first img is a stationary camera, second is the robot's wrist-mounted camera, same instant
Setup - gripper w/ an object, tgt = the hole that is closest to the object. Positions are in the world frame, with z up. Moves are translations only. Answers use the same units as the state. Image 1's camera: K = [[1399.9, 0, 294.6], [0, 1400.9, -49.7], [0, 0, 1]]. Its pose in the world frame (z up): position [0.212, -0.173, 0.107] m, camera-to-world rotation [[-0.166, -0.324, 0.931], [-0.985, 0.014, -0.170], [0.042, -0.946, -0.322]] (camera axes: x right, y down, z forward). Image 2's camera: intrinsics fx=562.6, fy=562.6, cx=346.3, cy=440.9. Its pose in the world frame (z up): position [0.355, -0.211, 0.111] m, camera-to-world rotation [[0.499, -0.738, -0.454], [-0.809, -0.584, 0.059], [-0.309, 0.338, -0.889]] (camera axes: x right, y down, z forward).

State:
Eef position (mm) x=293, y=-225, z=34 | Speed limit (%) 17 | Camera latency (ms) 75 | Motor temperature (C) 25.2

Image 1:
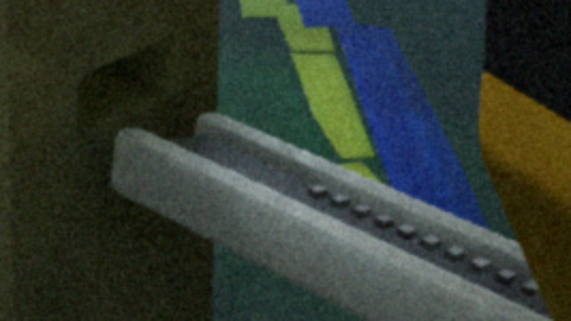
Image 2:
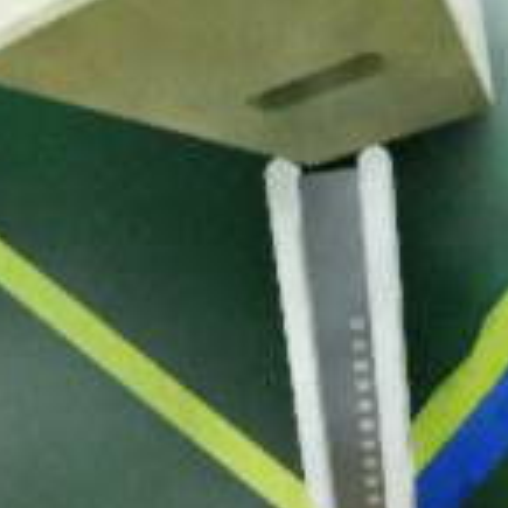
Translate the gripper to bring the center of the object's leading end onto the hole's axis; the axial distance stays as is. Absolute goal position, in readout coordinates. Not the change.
x=294, y=-226, z=39
